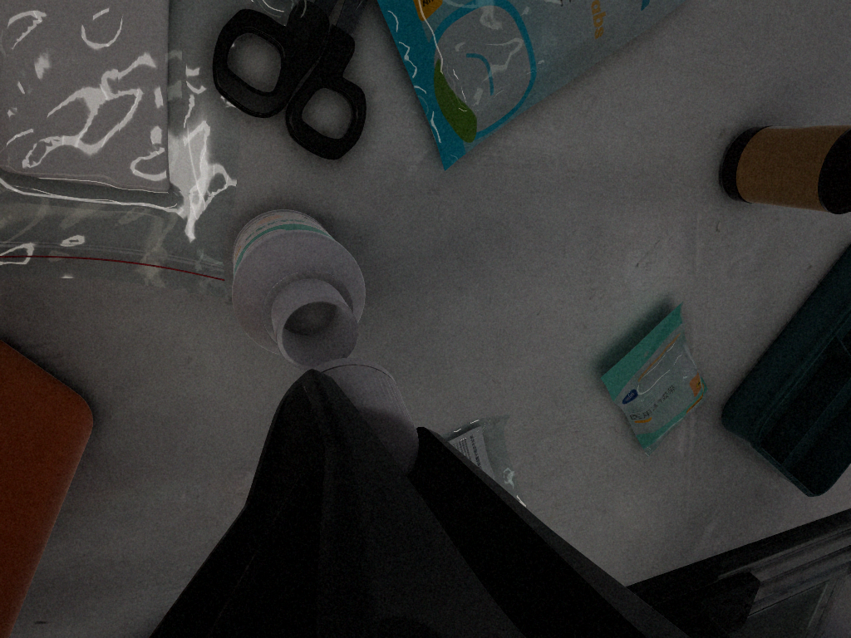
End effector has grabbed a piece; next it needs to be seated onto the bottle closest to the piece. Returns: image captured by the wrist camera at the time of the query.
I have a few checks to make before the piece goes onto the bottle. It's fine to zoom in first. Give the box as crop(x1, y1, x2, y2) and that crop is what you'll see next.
crop(250, 260, 490, 500)
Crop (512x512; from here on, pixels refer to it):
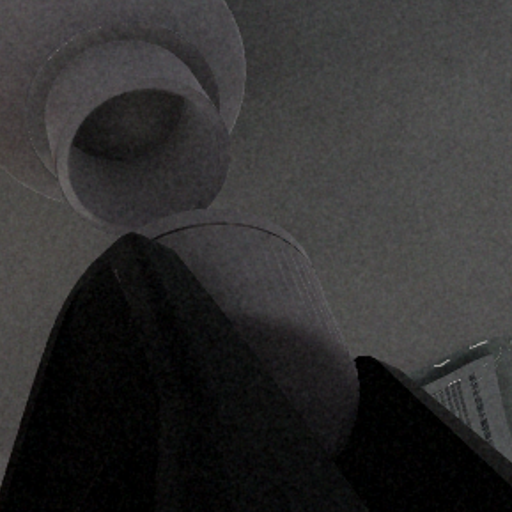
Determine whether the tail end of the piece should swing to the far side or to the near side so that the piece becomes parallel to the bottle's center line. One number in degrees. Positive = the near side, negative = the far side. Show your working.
If it were straight, the piece would be seen about 32° from end-on
It's seen about 37° from end-on
Its tail end leans 37 - 32 = 5° to the far side, so its leading end points to the near side
Final answer: +5
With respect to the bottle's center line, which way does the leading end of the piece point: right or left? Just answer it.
Right
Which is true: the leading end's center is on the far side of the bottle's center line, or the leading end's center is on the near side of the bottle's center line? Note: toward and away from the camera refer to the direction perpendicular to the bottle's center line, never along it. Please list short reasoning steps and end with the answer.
Leading end at (201, 311), bottle at (145, 159)
Gap along the axis ≈ 22.1 mm
Pushed straight on, it lands at (167, 231)
Its miss has a component of 74.8 px to the far side
Scale that way ≈ 6.74 px/mm
Offset = 74.8 / 6.74 = 11.1 mm
Final answer: Far side
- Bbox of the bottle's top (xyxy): [54, 76, 231, 238]
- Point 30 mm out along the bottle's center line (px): (190, 262)
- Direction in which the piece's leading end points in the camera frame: [-0.31, -0.43, 0.85]
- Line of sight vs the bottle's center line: 23 degrees
